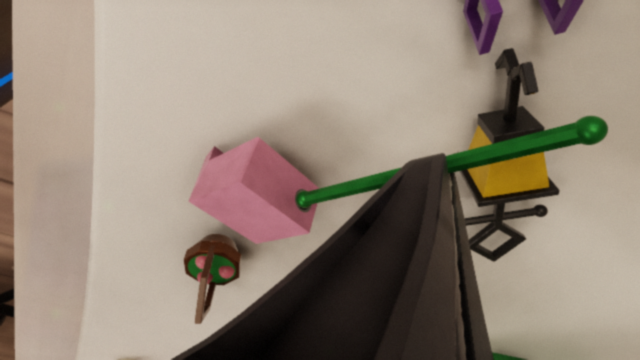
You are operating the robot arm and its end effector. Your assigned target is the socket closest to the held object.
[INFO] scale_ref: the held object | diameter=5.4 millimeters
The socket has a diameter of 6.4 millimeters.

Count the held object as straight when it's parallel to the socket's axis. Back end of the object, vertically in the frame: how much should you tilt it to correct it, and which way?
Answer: 2°, up
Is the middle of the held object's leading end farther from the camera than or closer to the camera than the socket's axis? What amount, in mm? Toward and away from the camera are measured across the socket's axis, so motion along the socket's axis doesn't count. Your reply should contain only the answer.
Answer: Closer, 6 mm
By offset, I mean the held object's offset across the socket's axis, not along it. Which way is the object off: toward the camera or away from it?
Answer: Toward the camera, 6 mm.
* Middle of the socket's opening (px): (303, 200)
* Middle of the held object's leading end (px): (298, 200)
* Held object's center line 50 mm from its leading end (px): (454, 163)
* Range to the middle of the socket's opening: 12.2 cm
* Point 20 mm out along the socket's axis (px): (351, 187)
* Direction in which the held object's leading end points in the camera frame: [-0.75, 0.21, 0.63]
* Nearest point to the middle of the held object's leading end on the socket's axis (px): (311, 198)
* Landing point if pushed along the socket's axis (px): (290, 202)
